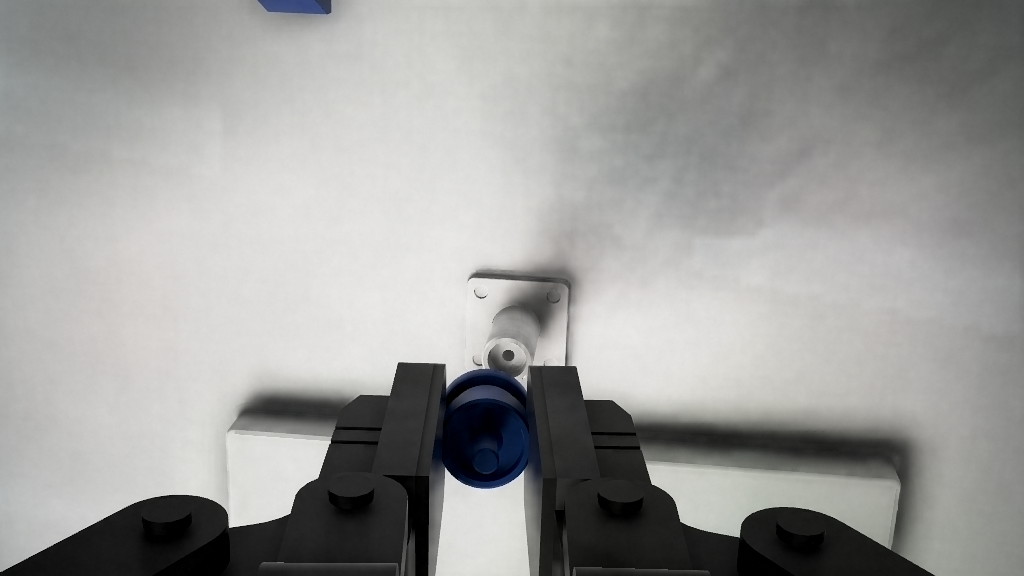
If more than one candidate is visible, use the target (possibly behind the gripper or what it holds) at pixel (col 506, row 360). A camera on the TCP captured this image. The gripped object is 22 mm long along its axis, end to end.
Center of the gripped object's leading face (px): (485, 413)
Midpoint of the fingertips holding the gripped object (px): (485, 447)
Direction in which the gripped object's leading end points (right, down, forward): [-0.02, -0.19, 0.98]
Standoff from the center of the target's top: 14 mm
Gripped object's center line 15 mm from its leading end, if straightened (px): (472, 458)
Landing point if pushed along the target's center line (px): (496, 378)
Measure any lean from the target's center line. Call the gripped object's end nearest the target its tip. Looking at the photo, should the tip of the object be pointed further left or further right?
It should be pointed further right.
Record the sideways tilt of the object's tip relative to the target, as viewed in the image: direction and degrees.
Left, 5°
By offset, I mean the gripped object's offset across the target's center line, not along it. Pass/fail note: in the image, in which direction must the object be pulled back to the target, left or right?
Right
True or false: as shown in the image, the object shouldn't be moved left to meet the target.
True
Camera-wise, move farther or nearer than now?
Nearer
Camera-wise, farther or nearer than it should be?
Farther
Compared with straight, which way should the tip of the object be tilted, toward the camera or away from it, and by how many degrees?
Toward the camera, 9°
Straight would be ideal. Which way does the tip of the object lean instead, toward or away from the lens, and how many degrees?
Away from the lens, 9°
